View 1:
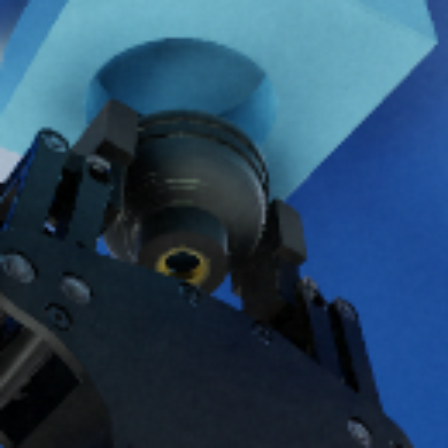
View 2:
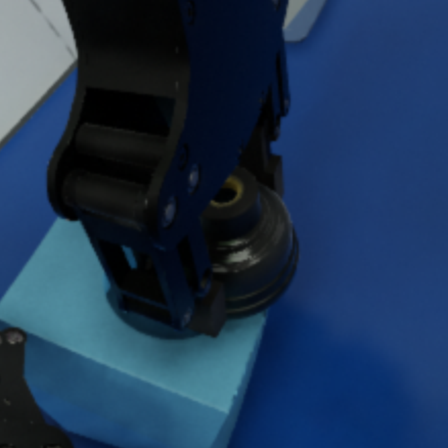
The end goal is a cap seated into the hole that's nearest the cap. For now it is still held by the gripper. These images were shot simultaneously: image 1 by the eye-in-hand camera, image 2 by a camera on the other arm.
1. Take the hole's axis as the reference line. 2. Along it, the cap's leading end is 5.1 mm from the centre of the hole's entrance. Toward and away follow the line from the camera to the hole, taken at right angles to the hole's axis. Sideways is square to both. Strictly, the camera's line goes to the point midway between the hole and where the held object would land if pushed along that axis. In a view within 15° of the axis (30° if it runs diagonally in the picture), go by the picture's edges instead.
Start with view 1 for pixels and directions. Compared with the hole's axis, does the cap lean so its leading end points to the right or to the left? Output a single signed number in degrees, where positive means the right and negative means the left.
0

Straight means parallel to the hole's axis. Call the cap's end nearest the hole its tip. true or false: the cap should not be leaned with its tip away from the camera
true

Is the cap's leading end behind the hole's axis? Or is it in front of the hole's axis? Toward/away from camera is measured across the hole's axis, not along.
behind

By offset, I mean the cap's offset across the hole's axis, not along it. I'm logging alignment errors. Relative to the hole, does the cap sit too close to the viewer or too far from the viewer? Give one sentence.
It sits too far from the viewer.
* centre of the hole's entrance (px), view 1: (180, 111)
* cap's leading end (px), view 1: (180, 183)
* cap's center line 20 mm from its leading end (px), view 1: (181, 235)
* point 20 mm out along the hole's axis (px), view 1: (180, 179)
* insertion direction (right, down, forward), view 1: [-0.05, -0.73, 0.69]
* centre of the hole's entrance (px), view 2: (172, 278)
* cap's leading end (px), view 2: (232, 261)
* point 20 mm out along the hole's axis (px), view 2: (180, 234)
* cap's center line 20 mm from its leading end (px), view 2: (227, 218)
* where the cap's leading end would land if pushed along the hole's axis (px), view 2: (229, 272)
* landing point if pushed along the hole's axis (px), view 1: (180, 167)
